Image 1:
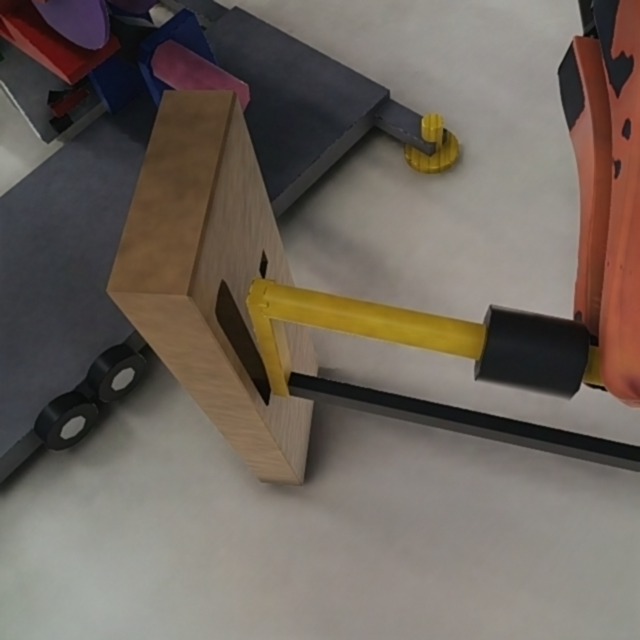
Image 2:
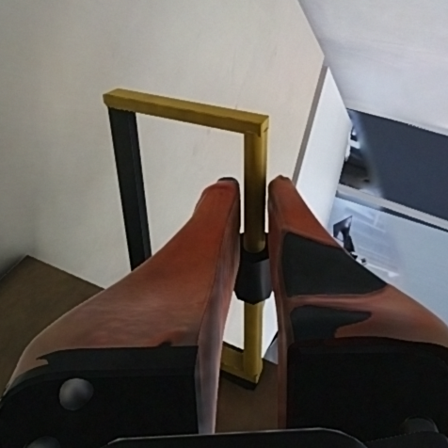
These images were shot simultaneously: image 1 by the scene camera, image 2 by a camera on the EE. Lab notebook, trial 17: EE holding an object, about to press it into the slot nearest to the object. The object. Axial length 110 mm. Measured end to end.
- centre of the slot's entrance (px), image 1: (248, 352)
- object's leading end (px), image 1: (264, 345)
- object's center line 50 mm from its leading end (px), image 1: (480, 390)
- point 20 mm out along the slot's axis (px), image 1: (332, 357)
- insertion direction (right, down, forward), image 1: [-0.99, -0.05, 0.16]
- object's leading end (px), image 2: (196, 351)
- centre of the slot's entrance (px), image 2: (195, 351)
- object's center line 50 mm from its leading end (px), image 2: (190, 256)
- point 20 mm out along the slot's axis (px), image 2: (193, 324)
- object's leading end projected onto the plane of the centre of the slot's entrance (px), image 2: (197, 356)
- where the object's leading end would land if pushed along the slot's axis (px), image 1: (247, 344)
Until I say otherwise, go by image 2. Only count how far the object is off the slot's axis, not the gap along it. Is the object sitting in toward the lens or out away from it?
in
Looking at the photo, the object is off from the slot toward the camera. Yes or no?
Yes
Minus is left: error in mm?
1 mm
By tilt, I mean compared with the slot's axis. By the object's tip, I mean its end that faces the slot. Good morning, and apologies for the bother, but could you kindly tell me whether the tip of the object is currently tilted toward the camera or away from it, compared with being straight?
Toward
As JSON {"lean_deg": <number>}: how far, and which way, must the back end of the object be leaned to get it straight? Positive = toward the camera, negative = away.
{"lean_deg": 8}
